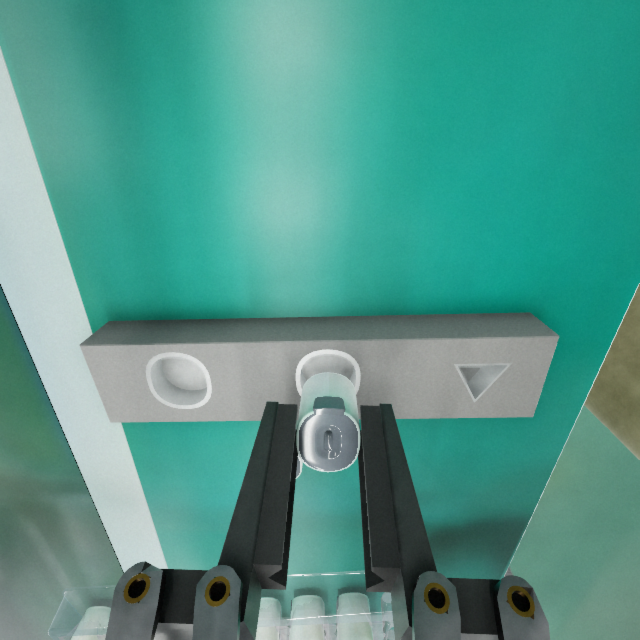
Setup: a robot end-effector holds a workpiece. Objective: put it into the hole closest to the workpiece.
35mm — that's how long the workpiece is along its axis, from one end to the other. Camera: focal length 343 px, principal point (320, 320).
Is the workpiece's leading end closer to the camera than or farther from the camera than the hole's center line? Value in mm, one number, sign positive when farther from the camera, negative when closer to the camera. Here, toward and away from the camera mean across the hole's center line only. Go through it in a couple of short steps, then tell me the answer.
Leading end at (328, 400), hole at (328, 379)
Gap along the axis ≈ 10.3 mm
Pushed straight in, it lands at (328, 387)
Its miss has a component of 7.6 px farther from the camera
Scale that way ≈ 1.56 px/mm
Offset = 7.6 / 1.56 = 4.9 mm
Answer: +4.9

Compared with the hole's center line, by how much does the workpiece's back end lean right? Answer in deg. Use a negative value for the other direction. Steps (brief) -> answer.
Leading end at (328, 400)
30 mm back along its center line: (328, 434)
If it were straight, that would be at (329, 447)
The difference has a component of 0.7 px left
At about 2.4 px/mm, that's 0.7 / 2.4 = 0.3 mm
Its back end leans asin(0.3 / 30) = 1° that way, so its leading end points right
Answer: -1

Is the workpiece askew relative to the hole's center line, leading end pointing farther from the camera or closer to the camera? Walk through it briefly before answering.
If it were straight, the workpiece would be seen about 40° from end-on
It's seen about 28° from end-on
Its back end leans 40 - 28 = 12° closer to the camera, so its leading end points farther from the camera
Answer: farther

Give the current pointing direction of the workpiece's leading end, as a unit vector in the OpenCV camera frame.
[0.03, -0.25, 0.97]
